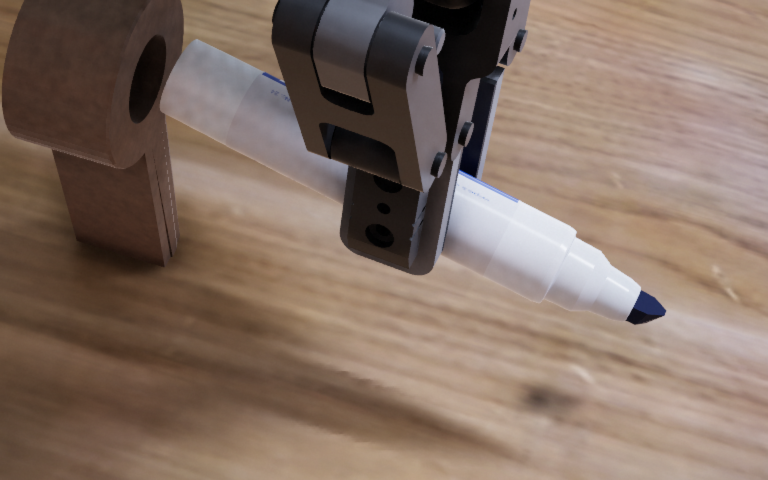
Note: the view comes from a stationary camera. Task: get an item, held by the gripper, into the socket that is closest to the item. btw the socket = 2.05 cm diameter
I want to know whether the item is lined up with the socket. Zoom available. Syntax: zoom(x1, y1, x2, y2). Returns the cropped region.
zoom(50, 0, 360, 310)
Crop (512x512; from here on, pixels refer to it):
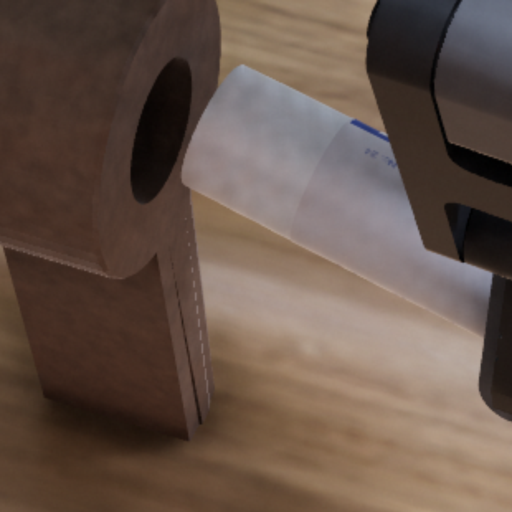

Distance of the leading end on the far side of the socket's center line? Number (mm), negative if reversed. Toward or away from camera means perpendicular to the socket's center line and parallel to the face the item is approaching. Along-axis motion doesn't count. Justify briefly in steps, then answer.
Leading end at (213, 124), socket at (161, 130)
Gap along the axis ≈ 5.9 mm
Pushed straight in, it lands at (172, 112)
Its miss has a component of 5.8 px to the far side
Scale that way ≈ 2.31 px/mm
Offset = 5.8 / 2.31 = 2.5 mm
Answer: 2.5

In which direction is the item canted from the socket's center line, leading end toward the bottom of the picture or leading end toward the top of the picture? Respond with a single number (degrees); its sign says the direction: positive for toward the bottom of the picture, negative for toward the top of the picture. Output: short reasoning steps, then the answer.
Leading end at (213, 124)
20 mm back along its center line: (344, 190)
If it were straight, that would be at (351, 163)
The difference has a component of 28.0 px toward the bottom of the picture
At about 7.47 px/mm, that's 28.0 / 7.47 = 3.7 mm
Its tail end leans asin(3.7 / 20) = 11° that way, so its leading end points toward the top of the picture
Answer: -11

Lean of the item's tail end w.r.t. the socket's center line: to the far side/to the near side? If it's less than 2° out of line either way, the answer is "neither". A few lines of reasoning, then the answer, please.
If it were straight, the item would be seen about 73° from end-on
It's seen about 78° from end-on
Its tail end leans 78 - 73 = 5° to the far side, so its leading end points to the near side
Answer: Far side

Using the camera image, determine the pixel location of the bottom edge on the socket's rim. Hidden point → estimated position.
(141, 204)

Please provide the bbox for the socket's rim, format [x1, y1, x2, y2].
[130, 56, 191, 204]

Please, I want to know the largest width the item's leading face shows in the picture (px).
134 px

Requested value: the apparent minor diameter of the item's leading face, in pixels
29 px

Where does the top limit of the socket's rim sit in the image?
(182, 56)

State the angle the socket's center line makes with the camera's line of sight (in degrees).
72°

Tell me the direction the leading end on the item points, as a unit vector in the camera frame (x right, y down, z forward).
[-0.89, -0.45, 0.07]
